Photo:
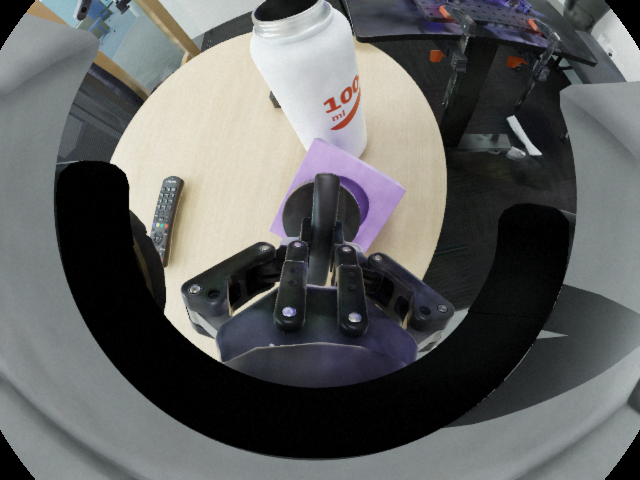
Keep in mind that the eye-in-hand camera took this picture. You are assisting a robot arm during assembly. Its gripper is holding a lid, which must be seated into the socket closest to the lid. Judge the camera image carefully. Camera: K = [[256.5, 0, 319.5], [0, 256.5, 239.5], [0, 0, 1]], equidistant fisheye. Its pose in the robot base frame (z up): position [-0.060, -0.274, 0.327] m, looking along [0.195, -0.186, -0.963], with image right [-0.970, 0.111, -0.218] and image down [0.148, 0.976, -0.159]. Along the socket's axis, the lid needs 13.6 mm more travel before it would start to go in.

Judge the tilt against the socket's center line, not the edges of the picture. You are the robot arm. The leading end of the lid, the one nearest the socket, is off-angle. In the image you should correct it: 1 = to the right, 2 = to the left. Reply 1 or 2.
1
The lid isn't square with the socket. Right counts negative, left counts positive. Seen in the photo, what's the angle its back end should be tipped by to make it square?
6.3°
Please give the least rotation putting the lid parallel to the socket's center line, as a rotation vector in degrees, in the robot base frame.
[2, 5, -3]
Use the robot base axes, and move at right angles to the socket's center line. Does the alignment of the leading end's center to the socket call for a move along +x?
no
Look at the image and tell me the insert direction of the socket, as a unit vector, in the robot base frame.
[0.00, -0.55, -0.84]
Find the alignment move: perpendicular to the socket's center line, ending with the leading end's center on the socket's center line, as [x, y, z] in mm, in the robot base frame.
[-10.6, 3.1, -2.0]
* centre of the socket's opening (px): [334, 210]
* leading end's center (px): [321, 213]
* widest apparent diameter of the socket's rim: 71 px
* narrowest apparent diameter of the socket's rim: 67 px
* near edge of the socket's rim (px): [345, 176]
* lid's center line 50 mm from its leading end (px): [321, 233]
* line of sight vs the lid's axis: 18.1 degrees
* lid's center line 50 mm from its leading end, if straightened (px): [313, 233]
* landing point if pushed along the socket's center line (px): [323, 208]
